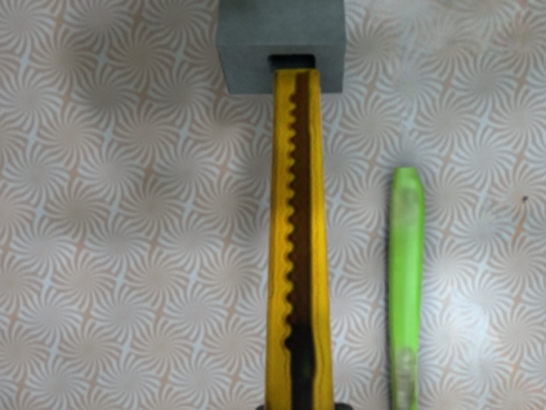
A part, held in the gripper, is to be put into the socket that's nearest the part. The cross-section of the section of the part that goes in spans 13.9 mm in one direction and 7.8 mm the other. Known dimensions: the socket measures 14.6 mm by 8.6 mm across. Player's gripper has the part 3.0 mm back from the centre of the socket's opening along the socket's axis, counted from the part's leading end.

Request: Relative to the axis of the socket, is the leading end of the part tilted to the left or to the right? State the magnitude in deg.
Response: 0 degrees
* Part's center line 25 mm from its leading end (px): (297, 139)
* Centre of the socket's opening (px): (291, 64)
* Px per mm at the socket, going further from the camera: 2.3
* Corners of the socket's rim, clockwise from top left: (266, 54), (315, 54), (315, 73), (269, 74)

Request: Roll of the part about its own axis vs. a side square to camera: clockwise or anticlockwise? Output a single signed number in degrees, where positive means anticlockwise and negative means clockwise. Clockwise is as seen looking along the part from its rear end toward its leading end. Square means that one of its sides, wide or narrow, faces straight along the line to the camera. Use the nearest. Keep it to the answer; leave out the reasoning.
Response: 2

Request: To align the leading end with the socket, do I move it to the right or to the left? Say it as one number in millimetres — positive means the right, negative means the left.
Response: -1.6

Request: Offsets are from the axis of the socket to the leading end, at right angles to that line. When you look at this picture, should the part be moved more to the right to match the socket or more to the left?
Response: left

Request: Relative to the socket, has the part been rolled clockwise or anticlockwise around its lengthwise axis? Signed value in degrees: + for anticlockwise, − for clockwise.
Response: 0
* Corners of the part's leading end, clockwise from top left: (273, 67), (319, 66), (319, 86), (275, 86)
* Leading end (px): (296, 76)

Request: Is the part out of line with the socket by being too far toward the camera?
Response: No

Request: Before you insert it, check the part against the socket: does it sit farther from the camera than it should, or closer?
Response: Farther
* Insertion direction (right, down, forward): [-0.02, -0.92, 0.39]
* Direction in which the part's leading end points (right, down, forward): [-0.03, -0.86, 0.50]

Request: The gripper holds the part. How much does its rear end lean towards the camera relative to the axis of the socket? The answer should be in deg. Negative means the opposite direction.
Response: 7

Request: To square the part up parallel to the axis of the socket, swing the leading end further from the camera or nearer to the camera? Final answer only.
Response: Nearer
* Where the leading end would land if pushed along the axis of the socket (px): (296, 69)
